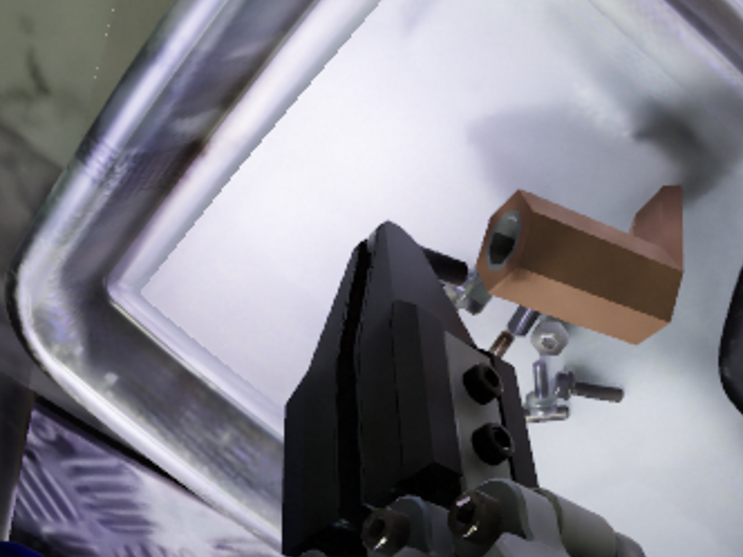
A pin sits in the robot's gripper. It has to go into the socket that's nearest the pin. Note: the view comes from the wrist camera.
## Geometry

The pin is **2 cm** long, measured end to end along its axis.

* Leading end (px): (461, 274)
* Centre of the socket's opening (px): (503, 240)
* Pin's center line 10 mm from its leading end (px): (418, 258)
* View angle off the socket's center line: 65°

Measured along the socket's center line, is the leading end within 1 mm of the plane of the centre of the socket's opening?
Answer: No
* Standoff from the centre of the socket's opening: 3.2 mm
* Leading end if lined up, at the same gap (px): (487, 234)
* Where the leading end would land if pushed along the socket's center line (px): (476, 280)

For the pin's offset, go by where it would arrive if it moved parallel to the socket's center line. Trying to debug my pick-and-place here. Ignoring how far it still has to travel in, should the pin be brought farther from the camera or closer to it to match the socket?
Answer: Closer

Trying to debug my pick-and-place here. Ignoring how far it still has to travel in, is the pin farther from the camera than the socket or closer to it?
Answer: Farther

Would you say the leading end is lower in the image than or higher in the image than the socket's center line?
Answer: Lower

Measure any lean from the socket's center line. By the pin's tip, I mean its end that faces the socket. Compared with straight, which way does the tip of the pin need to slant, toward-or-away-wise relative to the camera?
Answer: Toward the camera

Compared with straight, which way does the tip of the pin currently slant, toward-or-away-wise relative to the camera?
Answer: Away from the camera
